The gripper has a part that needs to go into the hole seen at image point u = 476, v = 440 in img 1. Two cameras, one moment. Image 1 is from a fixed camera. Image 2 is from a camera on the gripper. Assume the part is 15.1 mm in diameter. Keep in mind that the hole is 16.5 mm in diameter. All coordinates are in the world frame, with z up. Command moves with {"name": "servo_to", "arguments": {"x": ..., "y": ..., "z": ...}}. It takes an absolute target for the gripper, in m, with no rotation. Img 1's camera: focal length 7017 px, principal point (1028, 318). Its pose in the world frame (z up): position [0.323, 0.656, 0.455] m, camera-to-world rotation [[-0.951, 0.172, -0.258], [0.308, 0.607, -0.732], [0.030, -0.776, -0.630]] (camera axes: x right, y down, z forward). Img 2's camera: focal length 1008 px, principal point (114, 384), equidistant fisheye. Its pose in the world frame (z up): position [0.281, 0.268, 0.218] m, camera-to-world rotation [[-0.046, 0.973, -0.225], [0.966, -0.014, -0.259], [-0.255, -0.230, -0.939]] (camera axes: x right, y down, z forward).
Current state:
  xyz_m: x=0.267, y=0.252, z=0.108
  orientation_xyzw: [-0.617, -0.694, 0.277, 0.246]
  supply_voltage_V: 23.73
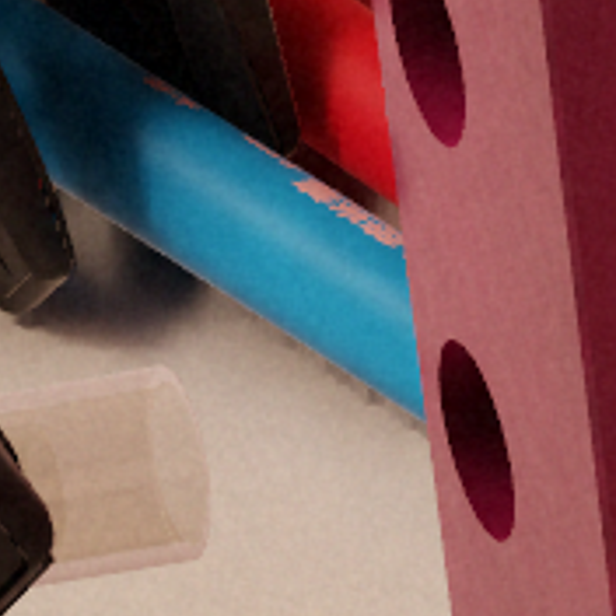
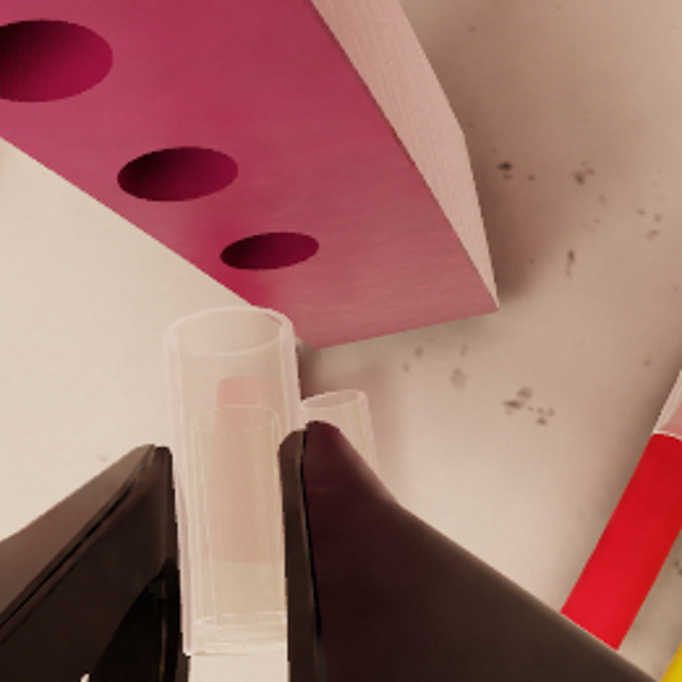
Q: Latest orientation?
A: [-0.617, -0.694, 0.277, 0.246]
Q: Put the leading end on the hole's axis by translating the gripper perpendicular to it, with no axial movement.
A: {"name": "servo_to", "arguments": {"x": 0.268, "y": 0.246, "z": 0.097}}
